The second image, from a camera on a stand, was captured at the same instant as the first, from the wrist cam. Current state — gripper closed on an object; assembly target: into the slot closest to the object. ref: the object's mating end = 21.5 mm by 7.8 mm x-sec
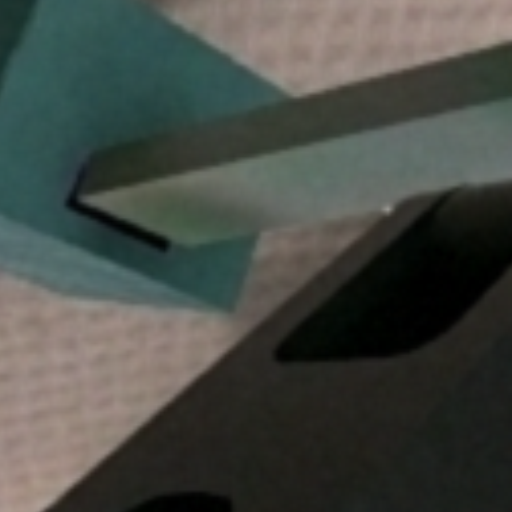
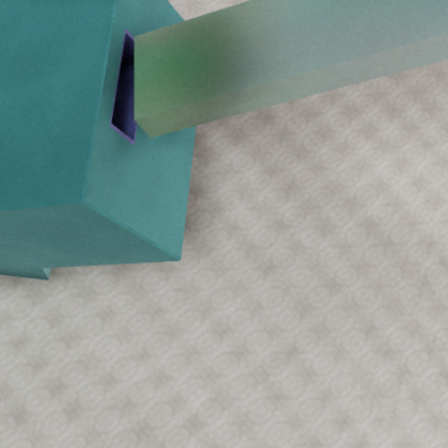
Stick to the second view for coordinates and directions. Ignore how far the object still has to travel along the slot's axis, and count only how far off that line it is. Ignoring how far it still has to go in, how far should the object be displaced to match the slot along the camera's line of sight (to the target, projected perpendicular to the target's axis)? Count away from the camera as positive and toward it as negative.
-0.7 mm

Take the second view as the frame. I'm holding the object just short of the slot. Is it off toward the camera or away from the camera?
It's off away from the camera.

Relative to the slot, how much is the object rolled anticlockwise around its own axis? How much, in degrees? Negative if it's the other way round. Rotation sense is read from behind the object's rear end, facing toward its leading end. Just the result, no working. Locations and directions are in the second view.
-1

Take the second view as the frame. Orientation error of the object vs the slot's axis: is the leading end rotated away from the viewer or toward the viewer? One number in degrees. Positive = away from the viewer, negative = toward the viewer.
-11

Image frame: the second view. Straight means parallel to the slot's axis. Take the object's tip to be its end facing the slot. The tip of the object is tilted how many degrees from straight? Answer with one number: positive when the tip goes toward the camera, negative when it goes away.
+11°

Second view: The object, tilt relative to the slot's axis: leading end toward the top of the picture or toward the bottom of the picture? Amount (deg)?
down, 4 deg

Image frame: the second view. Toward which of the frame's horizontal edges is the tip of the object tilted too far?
Toward the bottom edge
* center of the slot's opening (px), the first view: (127, 204)
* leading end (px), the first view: (140, 199)
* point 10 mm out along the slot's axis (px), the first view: (171, 207)
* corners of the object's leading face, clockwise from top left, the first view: (92, 151), (201, 200), (186, 246), (74, 199)
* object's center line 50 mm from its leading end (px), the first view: (353, 151)
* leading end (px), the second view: (141, 86)
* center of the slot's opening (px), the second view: (129, 86)
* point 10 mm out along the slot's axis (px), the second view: (169, 78)
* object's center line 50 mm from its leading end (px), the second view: (374, 19)
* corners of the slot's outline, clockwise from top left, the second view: (125, 32), (146, 53), (133, 141), (111, 123)
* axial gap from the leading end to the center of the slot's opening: 2.5 mm
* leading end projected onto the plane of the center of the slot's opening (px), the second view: (131, 88)
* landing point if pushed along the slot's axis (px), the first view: (129, 199)

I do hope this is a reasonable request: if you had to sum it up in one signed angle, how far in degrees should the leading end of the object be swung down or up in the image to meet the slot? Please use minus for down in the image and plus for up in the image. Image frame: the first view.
+9°

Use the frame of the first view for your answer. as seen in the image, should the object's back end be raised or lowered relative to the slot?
it should be lowered.
